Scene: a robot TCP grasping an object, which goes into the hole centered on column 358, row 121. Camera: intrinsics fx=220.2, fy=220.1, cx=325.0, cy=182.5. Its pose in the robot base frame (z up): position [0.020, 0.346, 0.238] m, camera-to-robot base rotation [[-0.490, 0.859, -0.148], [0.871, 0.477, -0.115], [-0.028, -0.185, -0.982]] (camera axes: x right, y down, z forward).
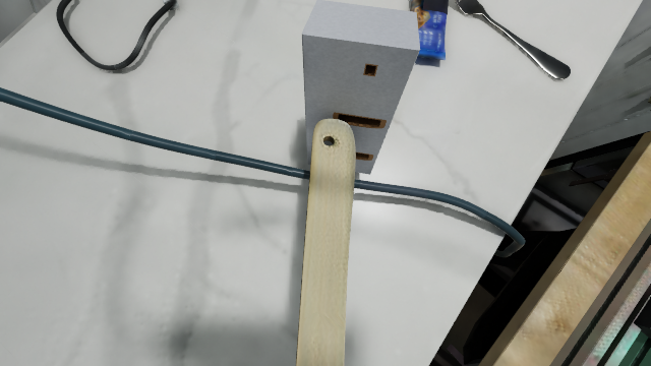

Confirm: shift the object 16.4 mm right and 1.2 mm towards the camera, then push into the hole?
No. Tilt the object's tail end 7 degrees left and 10 degrees towards the camera, pivoting on its leading end. Turn it 6 degrees counterclockwise, as seen from its tail end. Then make that move, and slide it straight in.
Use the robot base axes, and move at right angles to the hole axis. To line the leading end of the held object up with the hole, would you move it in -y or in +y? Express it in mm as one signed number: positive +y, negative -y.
15.4
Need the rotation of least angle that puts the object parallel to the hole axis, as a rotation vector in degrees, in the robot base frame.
[6, -8, -7]
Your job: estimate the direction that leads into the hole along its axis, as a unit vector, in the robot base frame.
[-0.88, -0.31, -0.36]
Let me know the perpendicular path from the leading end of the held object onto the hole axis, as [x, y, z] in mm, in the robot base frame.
[-5.8, 15.4, 0.9]
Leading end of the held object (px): (334, 121)
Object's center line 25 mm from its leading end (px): (332, 153)
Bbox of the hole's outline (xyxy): [337, 114, 380, 127]
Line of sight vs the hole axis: 42 degrees
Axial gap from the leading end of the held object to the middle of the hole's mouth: 2.1 mm
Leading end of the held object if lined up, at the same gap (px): (358, 123)
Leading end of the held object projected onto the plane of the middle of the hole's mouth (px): (334, 118)
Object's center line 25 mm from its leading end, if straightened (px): (328, 149)
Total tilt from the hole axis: 12 degrees
